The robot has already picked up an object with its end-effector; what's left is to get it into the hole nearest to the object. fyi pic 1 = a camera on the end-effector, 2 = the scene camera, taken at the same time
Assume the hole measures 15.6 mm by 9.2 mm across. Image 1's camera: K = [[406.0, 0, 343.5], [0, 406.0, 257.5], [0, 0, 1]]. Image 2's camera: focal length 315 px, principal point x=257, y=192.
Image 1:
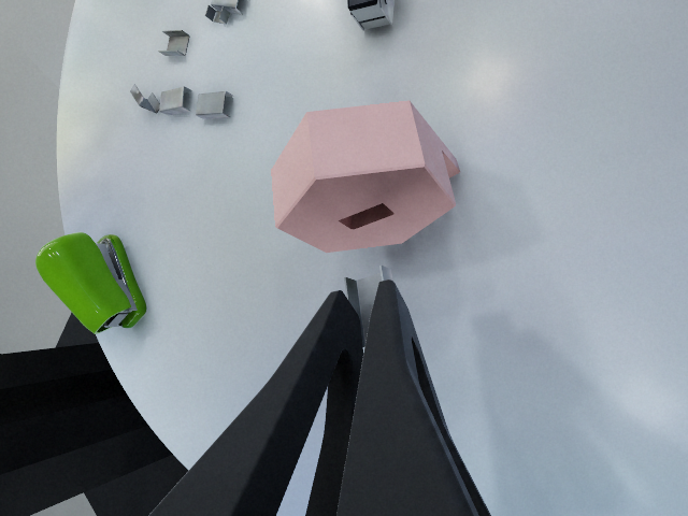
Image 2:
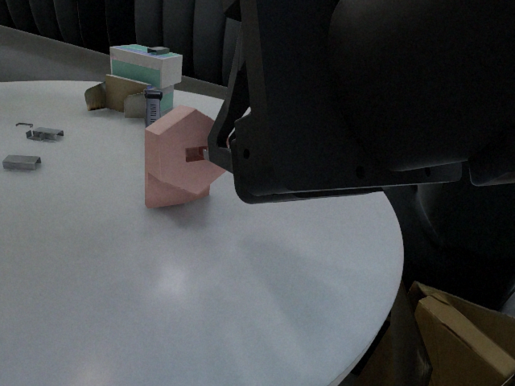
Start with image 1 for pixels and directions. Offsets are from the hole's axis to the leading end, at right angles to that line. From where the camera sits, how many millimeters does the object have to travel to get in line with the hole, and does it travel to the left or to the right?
2.4 mm, to the right
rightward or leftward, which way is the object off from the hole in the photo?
leftward
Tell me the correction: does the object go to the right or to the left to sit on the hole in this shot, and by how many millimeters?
To the right, 2.4 millimeters
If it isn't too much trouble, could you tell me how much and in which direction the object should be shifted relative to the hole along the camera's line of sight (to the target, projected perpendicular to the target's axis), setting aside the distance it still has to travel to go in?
5.2 mm away from the camera
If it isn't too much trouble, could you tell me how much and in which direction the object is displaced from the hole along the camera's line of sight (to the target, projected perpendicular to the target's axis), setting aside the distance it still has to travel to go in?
5.2 mm toward the camera
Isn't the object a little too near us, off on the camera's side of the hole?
Yes
